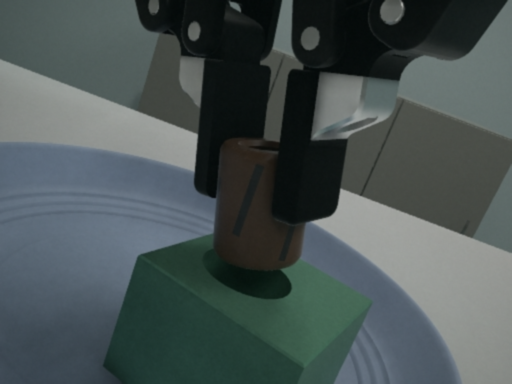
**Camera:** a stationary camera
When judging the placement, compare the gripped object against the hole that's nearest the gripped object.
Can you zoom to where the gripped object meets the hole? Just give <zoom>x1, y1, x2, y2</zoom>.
<zoom>140, 90, 400, 350</zoom>
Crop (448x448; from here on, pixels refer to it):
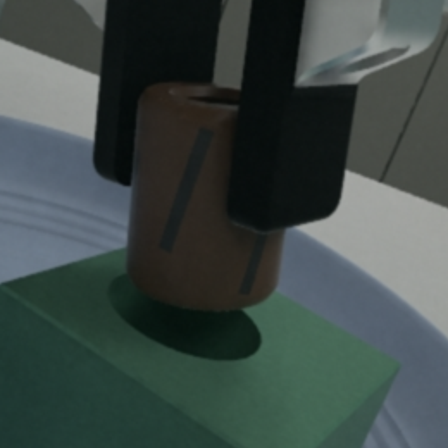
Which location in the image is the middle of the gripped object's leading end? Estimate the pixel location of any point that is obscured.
(200, 282)
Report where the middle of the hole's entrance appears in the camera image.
(185, 313)
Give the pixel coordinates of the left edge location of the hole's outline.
(110, 283)
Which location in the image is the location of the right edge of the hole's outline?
(261, 343)
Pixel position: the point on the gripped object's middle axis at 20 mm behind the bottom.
(213, 166)
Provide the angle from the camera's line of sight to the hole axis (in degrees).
65°
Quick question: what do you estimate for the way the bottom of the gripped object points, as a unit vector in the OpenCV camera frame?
[-0.10, 0.96, 0.25]
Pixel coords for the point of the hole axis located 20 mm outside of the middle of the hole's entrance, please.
(226, 209)
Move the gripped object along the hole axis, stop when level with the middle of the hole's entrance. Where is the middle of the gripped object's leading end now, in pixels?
(186, 317)
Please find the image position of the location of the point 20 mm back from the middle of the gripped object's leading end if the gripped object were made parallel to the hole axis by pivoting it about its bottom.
(243, 174)
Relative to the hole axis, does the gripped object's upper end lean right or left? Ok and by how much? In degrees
left, 14°
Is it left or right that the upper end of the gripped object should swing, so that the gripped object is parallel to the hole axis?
right
